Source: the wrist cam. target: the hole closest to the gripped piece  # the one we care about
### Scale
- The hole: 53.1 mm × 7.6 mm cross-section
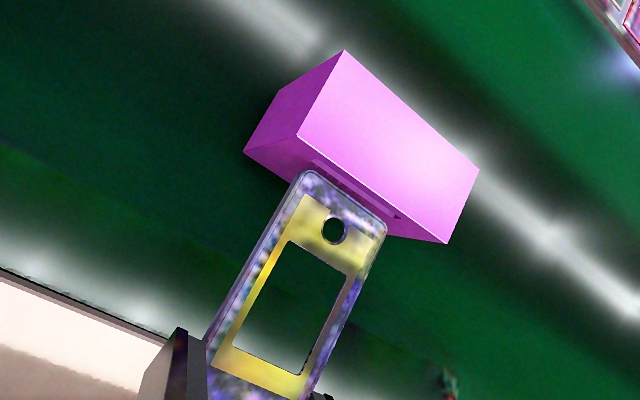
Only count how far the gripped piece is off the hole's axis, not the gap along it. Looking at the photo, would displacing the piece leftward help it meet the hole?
No
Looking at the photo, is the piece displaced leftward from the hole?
Yes
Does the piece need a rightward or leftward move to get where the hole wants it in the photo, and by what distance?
Rightward, 2.7 mm
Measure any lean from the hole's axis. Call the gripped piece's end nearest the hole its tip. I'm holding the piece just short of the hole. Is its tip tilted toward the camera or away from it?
Away from the camera.
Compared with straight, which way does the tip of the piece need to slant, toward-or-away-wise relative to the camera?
Toward the camera
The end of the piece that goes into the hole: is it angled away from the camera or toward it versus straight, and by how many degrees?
Away from the camera, 4°
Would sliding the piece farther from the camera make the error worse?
No
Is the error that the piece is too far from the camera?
No
